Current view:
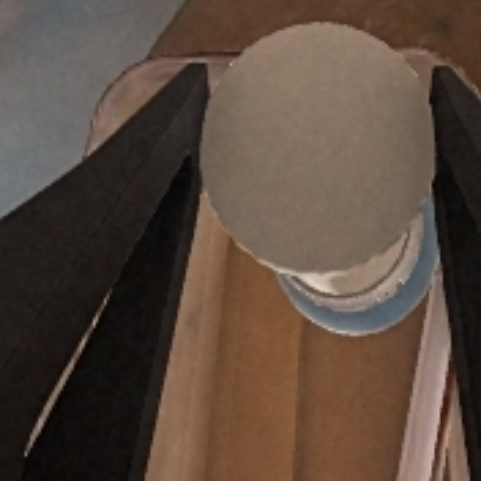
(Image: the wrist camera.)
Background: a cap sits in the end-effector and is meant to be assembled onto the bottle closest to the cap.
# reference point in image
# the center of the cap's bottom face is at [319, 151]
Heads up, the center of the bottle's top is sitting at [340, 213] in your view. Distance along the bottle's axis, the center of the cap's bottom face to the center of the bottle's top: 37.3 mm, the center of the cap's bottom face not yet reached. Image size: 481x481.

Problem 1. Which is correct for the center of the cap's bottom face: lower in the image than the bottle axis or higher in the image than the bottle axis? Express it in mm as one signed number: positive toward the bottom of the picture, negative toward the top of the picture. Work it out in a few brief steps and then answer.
Leading end at [319, 151], bottle at [340, 213]
Gap along the axis ≈ 37.3 mm
Pushed straight on, it lands at [339, 182]
Its miss has a component of 31.2 px toward the top of the picture
Scale that way ≈ 4.69 px/mm
Offset = 31.2 / 4.69 = 6.7 mm
=> -6.7
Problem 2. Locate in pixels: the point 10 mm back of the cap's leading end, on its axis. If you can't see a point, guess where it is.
[318, 138]
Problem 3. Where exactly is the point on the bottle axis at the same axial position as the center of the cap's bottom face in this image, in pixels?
[319, 190]
